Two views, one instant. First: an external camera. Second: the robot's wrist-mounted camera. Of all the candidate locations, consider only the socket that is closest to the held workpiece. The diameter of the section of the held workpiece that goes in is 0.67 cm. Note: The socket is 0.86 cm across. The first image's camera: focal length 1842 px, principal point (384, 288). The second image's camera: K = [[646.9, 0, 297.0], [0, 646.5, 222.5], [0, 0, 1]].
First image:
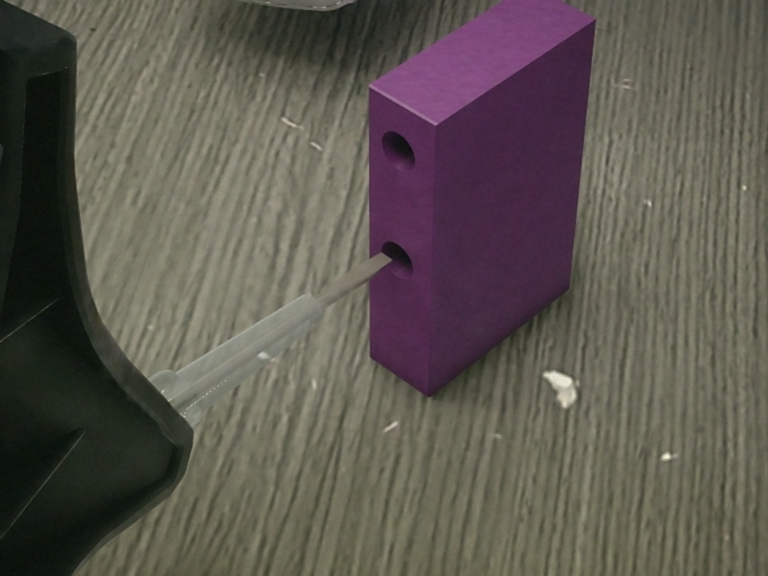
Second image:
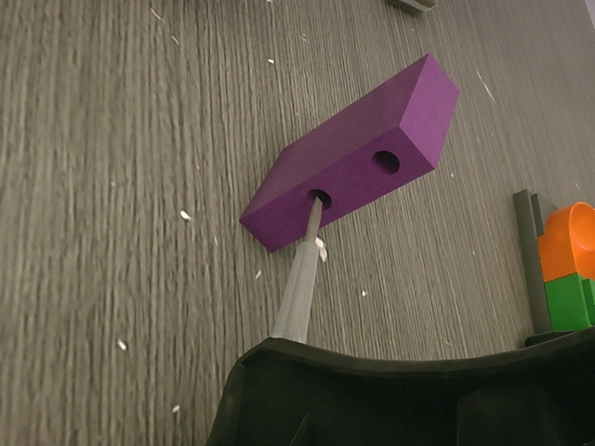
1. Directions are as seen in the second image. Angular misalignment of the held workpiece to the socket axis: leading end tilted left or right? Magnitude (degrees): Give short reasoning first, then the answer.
Leading end at (319, 200)
50 mm back along its center line: (293, 318)
If it were straight, that would be at (260, 316)
The difference has a component of 29.9 px right
At about 3.91 px/mm, that's 29.9 / 3.91 = 7.6 mm
Its tail end leans asin(7.6 / 50) = 9° that way, so its leading end points left
=> Left, 9°
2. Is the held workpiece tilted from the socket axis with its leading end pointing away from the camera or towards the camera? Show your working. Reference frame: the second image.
If it were straight, the held workpiece would be seen about 42° from end-on
It's seen about 38° from end-on
Its tail end leans 42 - 38 = 4° towards the camera, so its leading end points away from the camera
=> Away
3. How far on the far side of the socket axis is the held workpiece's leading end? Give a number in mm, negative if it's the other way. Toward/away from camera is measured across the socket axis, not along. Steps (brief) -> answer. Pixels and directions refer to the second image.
The second image: leading end at (319, 200), socket at (318, 200)
The first image: leading end at (386, 257), socket at (397, 260)
Let g be the gap along the axis, d the offset away from the second image's camera, and s the offset to the right in the second image
s ≈ 0.0 mm
In the second image it looks 0.0 mm out along the axis: 0.67 g + 0.74 d = 0.0
In the first image it looks -1.7 mm across the axis (down is positive): 0.89 d + 0.45 s = -1.7
Solving: g = 2.1 mm, d = -1.9 mm
=> -1.9
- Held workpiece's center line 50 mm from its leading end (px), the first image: (215, 374)
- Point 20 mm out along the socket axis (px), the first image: (325, 311)
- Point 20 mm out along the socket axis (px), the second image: (298, 240)
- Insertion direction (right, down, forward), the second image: [0.33, -0.63, 0.71]
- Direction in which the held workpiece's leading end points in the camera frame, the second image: [0.16, -0.63, 0.76]
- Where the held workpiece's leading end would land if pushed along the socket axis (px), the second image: (321, 195)
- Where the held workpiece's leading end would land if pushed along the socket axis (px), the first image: (394, 251)
